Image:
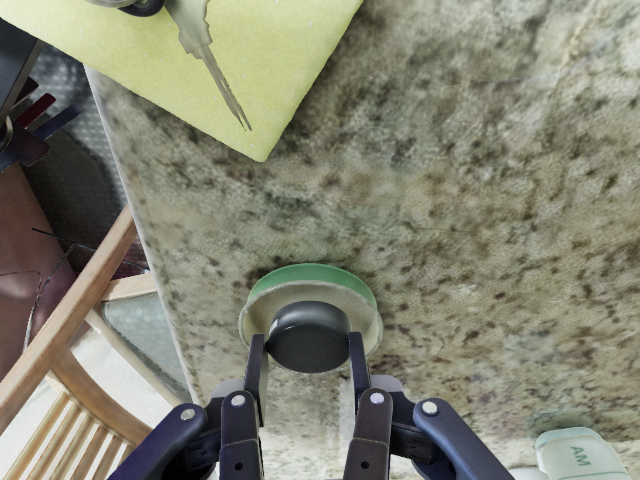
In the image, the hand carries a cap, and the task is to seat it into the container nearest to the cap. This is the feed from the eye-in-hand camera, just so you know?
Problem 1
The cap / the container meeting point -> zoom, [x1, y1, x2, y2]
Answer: [190, 200, 450, 460]
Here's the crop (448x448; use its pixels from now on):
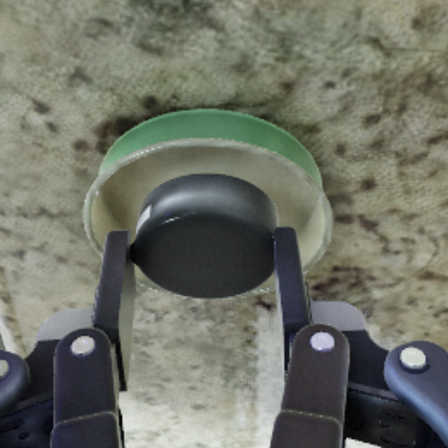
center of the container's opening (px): [207, 230]
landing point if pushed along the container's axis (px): [209, 213]
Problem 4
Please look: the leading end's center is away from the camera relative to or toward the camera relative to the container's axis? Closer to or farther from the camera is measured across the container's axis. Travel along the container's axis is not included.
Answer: toward
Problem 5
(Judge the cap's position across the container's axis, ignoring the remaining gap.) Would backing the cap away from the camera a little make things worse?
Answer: No
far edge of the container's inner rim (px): [203, 297]
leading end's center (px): [208, 219]
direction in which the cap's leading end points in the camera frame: [0.01, -0.63, 0.78]
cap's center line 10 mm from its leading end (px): [207, 248]
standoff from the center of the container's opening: 2.3 mm
